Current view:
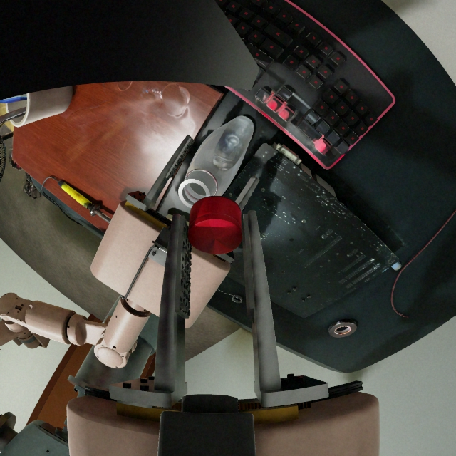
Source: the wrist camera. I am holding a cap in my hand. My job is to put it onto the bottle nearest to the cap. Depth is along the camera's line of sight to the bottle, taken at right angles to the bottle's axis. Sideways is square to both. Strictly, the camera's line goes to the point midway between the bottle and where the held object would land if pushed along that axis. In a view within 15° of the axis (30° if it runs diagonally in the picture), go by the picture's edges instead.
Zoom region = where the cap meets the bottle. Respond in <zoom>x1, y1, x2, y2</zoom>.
<zoom>140, 130, 290, 280</zoom>
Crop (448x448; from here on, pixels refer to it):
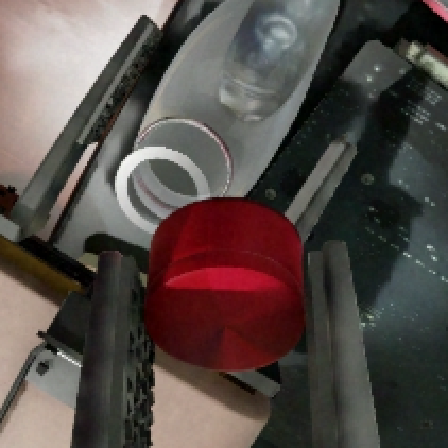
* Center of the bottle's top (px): (161, 193)
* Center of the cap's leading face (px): (227, 255)
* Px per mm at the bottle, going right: 4.0
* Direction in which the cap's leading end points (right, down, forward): [-0.01, -0.74, 0.67]
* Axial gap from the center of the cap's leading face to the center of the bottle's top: 34.6 mm
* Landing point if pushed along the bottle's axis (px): (261, 183)

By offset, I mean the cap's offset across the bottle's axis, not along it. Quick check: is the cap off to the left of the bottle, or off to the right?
It's off to the right.

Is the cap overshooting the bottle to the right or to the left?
right

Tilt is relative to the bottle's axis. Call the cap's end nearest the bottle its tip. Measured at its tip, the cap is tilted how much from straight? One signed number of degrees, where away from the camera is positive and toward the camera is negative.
-7°

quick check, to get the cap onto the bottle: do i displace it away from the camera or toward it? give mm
away from the camera, 16.6 mm

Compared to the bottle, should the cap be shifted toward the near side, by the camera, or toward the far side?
Toward the far side, 16.6 mm.

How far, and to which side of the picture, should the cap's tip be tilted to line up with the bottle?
17° to the right
